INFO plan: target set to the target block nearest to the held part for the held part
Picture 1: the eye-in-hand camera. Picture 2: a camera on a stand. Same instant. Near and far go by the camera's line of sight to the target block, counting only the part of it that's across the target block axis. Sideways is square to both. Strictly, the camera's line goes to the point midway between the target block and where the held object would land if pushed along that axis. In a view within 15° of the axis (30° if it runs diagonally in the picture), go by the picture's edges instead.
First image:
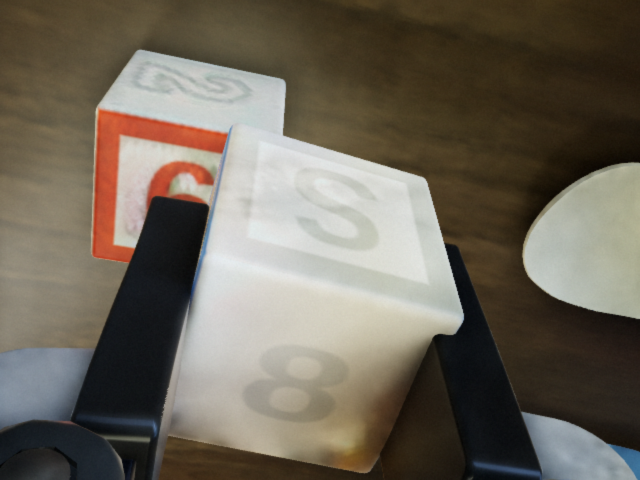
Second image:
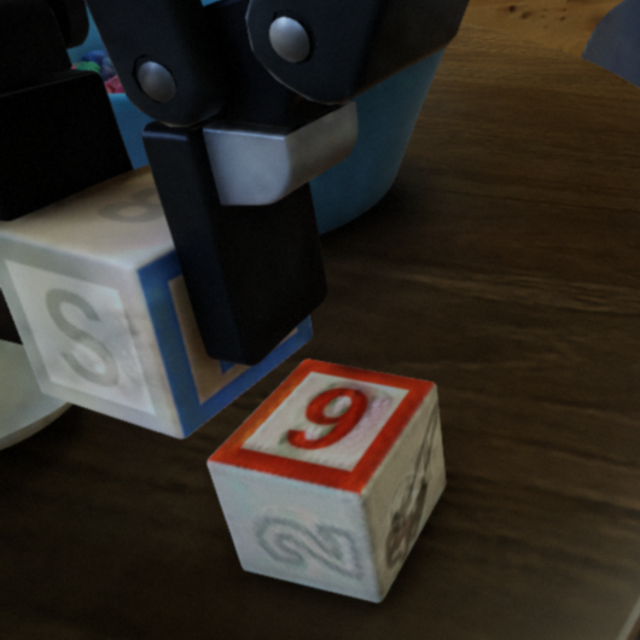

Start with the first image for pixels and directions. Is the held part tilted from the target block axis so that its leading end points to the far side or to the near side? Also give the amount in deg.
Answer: Near side, 1.4 degrees
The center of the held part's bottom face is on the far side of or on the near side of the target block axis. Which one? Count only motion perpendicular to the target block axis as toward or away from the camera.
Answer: Near side
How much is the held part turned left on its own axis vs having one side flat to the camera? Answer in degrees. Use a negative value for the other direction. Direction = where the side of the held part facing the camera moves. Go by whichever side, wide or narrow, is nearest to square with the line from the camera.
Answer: -18.1
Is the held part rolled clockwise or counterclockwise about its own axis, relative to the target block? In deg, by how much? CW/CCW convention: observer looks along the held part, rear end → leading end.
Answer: Clockwise, 6.4 degrees
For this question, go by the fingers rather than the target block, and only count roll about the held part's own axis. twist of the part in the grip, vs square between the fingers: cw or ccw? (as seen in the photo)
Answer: cw
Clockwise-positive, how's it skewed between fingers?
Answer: +6.2°
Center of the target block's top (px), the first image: [181, 203]
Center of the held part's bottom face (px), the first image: [301, 230]
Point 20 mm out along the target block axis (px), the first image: [161, 274]
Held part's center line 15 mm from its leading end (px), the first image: [301, 294]
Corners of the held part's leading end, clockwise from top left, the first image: [232, 117], [428, 176], [356, 321], [185, 279]
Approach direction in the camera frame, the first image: [-0.03, -0.55, 0.83]
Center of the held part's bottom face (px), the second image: [188, 365]
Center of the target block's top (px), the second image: [329, 417]
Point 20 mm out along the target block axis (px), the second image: [310, 329]
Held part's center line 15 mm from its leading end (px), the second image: [165, 290]
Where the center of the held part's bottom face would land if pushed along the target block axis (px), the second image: [209, 427]
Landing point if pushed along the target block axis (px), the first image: [300, 184]
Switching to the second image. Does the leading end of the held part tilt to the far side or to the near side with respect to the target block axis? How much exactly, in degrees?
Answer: Near side, 0.7 degrees
